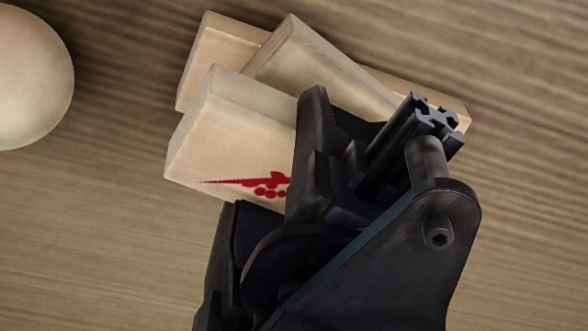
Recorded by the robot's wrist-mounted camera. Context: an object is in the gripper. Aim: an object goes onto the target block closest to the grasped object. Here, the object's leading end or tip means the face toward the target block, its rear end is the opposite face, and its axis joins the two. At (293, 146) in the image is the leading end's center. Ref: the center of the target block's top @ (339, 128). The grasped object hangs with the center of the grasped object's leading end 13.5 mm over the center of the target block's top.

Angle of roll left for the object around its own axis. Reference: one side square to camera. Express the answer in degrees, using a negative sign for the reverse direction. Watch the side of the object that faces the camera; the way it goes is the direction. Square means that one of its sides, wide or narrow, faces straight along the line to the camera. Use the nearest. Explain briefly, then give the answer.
Across its leading end, its midline runs from (189, 103) to (385, 184)
Square to the camera, that would run from (181, 153) to (405, 139)
So it's rolled about 32° right
Final answer: -32
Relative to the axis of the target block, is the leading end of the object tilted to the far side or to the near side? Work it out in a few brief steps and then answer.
Leading end at (293, 146)
10 mm back along its center line: (294, 170)
If it were straight, that would be at (296, 166)
The difference has a component of 3.3 px to the far side
At about 3.17 px/mm, that's 3.3 / 3.17 = 1.0 mm
Its rear end leans asin(1.0 / 10) = 6° that way, so its leading end points to the near side
Final answer: near side
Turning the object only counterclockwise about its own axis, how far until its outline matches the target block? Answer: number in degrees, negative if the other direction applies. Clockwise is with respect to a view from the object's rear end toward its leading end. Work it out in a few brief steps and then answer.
Across its leading end, its midline runs from (189, 103) to (385, 184)
Matched to the target block, that would run from (201, 87) to (372, 197)
So it's rolled about 11° counterclockwise
Final answer: -11
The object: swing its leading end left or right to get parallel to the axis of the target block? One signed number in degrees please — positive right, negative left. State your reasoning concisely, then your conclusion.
Leading end at (293, 146)
10 mm back along its center line: (294, 170)
If it were straight, that would be at (296, 166)
The difference has a component of 1.9 px left
At about 3.81 px/mm, that's 1.9 / 3.81 = 0.5 mm
Its rear end leans asin(0.5 / 10) = 3° that way, so its leading end points right
Final answer: -3
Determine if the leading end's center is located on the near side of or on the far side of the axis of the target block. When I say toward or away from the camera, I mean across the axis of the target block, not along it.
near side
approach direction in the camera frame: [-0.07, -0.55, 0.83]
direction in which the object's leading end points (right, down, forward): [-0.04, -0.64, 0.77]
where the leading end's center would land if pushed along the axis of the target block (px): (290, 121)
